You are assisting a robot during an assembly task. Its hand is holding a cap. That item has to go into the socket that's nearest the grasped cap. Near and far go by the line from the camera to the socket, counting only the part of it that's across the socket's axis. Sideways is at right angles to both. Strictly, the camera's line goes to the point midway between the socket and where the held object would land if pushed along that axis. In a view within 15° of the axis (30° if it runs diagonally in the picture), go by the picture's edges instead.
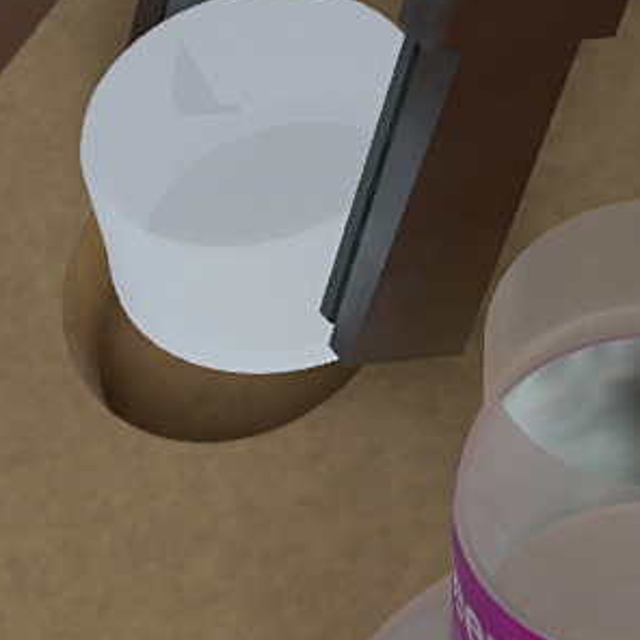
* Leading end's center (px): (288, 235)
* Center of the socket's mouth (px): (232, 278)
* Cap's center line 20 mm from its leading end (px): (252, 114)
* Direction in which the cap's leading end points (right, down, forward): [0.21, 0.64, 0.73]
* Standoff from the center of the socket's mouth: 10.4 mm
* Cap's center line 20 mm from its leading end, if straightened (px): (230, 153)
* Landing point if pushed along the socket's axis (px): (318, 277)
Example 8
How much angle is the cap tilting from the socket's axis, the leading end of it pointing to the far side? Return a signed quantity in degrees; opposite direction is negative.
-9
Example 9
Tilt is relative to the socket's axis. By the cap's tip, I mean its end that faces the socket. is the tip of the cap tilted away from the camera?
no
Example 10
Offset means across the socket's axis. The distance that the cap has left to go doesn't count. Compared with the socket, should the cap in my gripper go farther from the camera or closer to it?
It should go farther from the camera.
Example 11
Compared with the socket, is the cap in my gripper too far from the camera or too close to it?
It's too close to the camera.
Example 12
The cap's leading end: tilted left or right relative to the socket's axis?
Left
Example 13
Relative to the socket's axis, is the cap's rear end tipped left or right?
Right
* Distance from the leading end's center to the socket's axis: 10.2 mm
